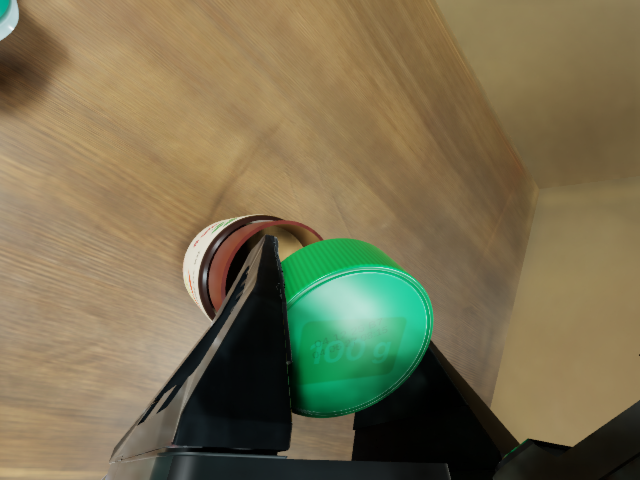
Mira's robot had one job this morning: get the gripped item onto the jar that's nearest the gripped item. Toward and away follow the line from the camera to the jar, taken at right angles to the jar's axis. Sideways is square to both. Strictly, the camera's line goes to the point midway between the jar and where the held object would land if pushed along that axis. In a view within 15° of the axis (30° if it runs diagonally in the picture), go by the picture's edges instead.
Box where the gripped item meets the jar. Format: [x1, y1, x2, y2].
[170, 190, 430, 450]
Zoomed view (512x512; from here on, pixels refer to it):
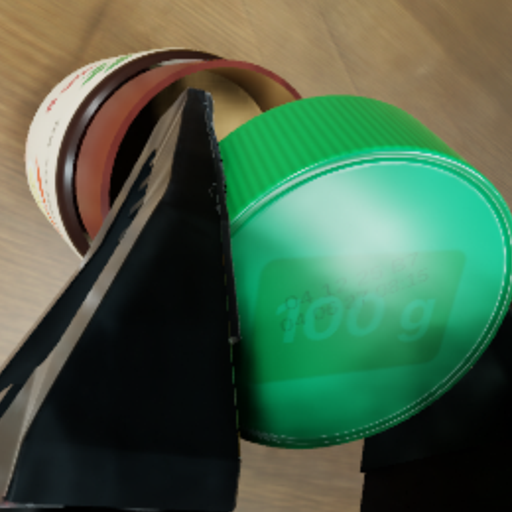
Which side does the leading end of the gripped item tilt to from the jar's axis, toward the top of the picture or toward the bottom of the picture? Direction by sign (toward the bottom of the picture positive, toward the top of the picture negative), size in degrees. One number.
-24.2
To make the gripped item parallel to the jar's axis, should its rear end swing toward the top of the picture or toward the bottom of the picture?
Up
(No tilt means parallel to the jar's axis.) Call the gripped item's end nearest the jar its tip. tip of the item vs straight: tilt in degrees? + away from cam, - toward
+8.5°
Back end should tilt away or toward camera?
away
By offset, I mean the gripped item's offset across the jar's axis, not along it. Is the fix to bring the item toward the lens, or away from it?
Toward the lens, 15.9 mm.
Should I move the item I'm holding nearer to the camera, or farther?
I should move it nearer.
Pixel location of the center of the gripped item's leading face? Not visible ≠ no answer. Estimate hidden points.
(319, 237)
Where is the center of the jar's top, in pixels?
(228, 184)
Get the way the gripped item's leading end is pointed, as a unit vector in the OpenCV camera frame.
[-0.28, -0.35, 0.90]
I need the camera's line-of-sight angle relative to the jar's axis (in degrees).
29.6°
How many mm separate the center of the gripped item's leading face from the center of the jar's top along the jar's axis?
18.5 mm
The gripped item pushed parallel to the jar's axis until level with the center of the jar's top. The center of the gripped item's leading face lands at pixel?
(274, 219)
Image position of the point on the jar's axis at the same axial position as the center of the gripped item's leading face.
(270, 198)
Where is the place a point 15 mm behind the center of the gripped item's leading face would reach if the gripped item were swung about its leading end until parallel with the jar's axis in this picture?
(365, 255)
